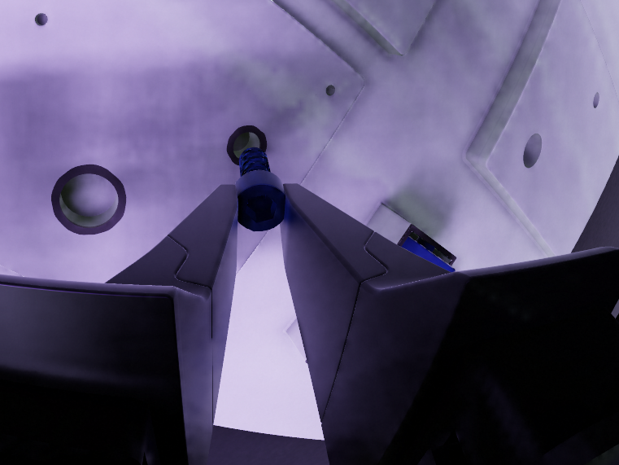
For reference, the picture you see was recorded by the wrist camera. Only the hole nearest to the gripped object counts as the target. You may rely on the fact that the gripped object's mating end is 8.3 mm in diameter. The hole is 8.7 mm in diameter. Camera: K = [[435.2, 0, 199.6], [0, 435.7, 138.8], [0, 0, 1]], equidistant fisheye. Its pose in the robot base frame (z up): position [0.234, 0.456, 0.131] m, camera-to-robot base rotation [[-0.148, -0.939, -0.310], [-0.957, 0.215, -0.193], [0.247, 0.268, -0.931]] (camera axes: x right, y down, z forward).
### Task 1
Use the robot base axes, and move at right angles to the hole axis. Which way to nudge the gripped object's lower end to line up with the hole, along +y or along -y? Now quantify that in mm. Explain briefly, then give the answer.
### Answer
Move right ≈ -0.3 mm, along [-0.15, -0.99, 0.00]
Move toward the bottom of the picture ≈ -2.7 mm, along [-0.99, 0.15, 0.00]
y: -0.3 × -0.99 + -2.7 × 0.15 = -0.1 mm
Answer: -y, 0.1 mm
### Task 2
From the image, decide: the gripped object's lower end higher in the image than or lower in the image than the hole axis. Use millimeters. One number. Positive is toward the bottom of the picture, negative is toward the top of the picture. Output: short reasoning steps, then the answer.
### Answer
Leading end at (253, 159), hole at (247, 146)
Gap along the axis ≈ 4.3 mm
Pushed straight in, it lands at (247, 155)
Its miss has a component of 8.7 px toward the bottom of the picture
Scale that way ≈ 3.2 px/mm
Offset = 8.7 / 3.2 = 2.7 mm
Answer: 2.7
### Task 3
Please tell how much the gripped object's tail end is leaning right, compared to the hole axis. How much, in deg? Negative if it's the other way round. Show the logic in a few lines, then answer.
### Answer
Leading end at (253, 159)
20 mm back along its center line: (258, 192)
If it were straight, that would be at (281, 184)
The difference has a component of 21.3 px left
At about 3.7 px/mm, that's 21.3 / 3.7 = 5.8 mm
Its tail end leans asin(5.8 / 20) = 17° that way, so its leading end points right
Answer: -17
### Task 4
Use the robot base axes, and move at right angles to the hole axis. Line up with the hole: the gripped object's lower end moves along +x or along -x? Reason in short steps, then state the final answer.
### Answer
Move right ≈ -0.3 mm, along [-0.15, -0.99, 0.00]
Move toward the bottom of the picture ≈ -2.7 mm, along [-0.99, 0.15, 0.00]
x: -0.3 × -0.15 + -2.7 × -0.99 = 2.7 mm
Answer: +x
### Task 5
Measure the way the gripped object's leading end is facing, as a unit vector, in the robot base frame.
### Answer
[0.05, -0.30, -0.95]
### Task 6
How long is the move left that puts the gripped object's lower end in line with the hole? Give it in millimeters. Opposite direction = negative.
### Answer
0.3
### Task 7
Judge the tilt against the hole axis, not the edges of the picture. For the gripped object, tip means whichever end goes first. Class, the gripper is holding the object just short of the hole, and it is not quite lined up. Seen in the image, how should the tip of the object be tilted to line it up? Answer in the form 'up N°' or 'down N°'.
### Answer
down 5°
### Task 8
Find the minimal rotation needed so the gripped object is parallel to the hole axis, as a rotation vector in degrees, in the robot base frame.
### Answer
[17, 3, 0]
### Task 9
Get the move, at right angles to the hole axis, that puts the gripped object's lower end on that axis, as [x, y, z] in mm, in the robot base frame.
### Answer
[2.7, -0.1, 0.0]
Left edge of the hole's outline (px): (233, 147)
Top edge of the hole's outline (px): (247, 132)
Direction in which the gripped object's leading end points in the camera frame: [0.04, -0.36, 0.93]
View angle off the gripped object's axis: 24°
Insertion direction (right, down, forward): [-0.25, -0.27, 0.93]
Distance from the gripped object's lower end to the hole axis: 2.7 mm
